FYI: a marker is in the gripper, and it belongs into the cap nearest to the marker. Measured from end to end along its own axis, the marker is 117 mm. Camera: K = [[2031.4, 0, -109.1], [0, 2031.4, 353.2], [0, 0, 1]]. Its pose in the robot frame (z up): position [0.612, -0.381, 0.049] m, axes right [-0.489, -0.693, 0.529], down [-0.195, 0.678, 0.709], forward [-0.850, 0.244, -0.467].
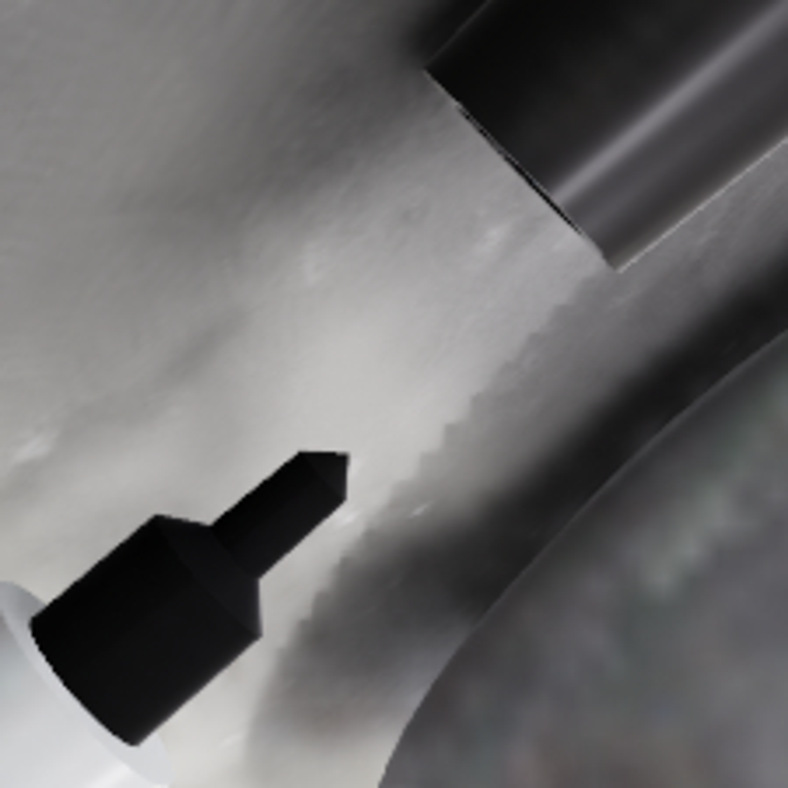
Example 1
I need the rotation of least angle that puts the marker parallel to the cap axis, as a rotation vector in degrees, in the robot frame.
[-1, 0, 4]
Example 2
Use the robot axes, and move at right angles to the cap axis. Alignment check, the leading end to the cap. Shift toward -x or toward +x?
+x
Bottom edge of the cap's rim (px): [585, 238]
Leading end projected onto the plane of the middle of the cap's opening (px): [589, 243]
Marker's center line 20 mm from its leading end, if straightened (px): [102, 668]
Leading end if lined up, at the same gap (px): [283, 380]
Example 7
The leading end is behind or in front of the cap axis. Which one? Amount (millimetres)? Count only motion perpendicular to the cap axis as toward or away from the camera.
Hard to tell from this view: probably between 6.0 mm in front and 17.0 mm behind. I'd look again from closer, or from another side.
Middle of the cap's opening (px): [518, 170]
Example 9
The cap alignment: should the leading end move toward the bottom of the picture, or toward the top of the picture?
Up
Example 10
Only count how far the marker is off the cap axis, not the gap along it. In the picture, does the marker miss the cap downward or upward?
It misses downward in the picture.
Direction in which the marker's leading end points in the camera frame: [0.72, -0.67, -0.19]
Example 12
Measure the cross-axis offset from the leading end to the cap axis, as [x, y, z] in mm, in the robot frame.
[1.5, -0.1, -5.5]
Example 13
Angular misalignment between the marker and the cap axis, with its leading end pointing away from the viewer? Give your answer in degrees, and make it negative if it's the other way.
+3.6
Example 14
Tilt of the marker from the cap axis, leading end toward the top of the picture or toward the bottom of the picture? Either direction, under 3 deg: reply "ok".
ok
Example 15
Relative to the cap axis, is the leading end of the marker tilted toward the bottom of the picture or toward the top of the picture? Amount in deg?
Down, 0.3 deg
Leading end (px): [349, 453]
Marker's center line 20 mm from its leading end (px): [97, 671]
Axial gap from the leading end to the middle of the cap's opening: 18.0 mm
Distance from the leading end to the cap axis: 5.7 mm
